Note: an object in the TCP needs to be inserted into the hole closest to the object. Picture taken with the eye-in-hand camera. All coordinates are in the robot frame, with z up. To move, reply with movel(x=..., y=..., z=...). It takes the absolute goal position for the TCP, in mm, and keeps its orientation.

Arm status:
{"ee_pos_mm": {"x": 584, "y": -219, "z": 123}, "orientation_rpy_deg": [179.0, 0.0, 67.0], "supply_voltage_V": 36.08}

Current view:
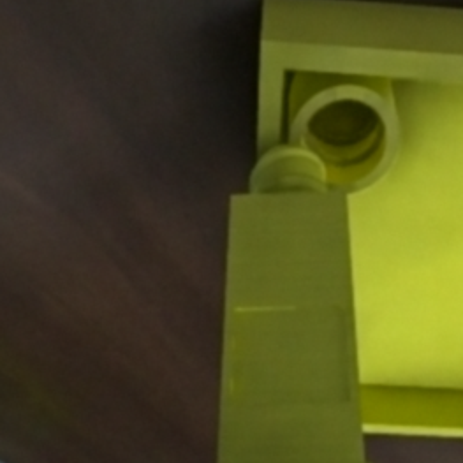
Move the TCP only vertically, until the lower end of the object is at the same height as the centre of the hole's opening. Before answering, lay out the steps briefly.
Now at {"x": 584, "y": -219, "z": 123}
Move by {"x": 0, "y": 0, "z": -4}
x: 584 + 0 = 584
y: -219 + 0 = -219
z: 123 - 4 = 119
Answer: movel(x=584, y=-219, z=119)
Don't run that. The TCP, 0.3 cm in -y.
movel(x=584, y=-222, z=123)
